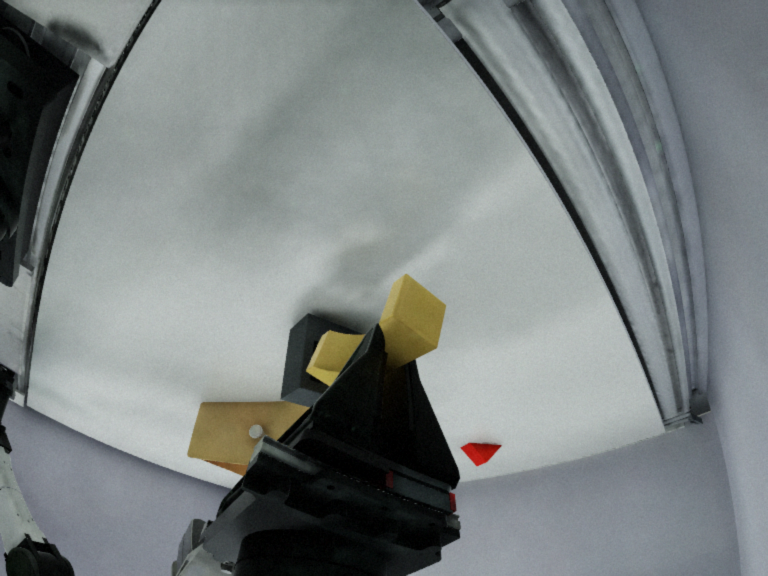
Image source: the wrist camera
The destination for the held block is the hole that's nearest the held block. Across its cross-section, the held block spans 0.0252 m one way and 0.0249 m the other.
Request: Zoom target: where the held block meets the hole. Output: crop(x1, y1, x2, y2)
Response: crop(190, 250, 450, 510)
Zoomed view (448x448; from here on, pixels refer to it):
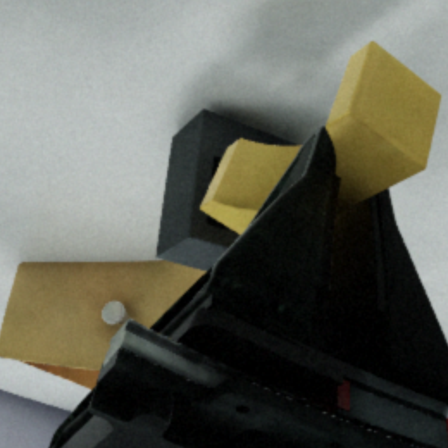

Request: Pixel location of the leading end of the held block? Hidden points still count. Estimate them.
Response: [244, 198]

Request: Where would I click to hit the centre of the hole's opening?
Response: [242, 199]

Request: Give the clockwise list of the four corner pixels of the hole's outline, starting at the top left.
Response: [214, 155], [275, 176], [272, 243], [206, 223]

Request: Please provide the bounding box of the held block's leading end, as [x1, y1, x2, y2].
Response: [198, 147, 286, 249]

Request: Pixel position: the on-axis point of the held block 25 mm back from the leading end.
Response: [286, 172]

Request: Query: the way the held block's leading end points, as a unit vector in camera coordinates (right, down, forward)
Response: [-0.59, 0.44, 0.67]

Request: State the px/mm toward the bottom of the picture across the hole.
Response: 2.8

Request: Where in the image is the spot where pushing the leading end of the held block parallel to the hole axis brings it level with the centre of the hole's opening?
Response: [218, 214]

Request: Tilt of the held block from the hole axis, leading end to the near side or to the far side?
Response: Far side

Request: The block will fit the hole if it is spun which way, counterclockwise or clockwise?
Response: counterclockwise

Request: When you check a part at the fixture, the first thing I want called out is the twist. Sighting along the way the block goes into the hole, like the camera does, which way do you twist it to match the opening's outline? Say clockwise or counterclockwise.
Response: counterclockwise

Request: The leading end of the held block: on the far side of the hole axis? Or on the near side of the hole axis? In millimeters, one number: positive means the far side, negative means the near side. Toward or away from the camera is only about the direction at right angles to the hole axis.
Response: -12

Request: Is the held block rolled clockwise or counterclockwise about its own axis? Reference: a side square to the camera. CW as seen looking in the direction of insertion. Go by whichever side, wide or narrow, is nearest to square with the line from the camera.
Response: Counterclockwise

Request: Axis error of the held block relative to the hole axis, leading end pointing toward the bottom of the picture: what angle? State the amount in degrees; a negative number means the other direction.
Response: -1.0

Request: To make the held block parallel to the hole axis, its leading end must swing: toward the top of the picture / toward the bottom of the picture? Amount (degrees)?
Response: 1.0° down

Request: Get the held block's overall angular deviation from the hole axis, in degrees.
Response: 2.1
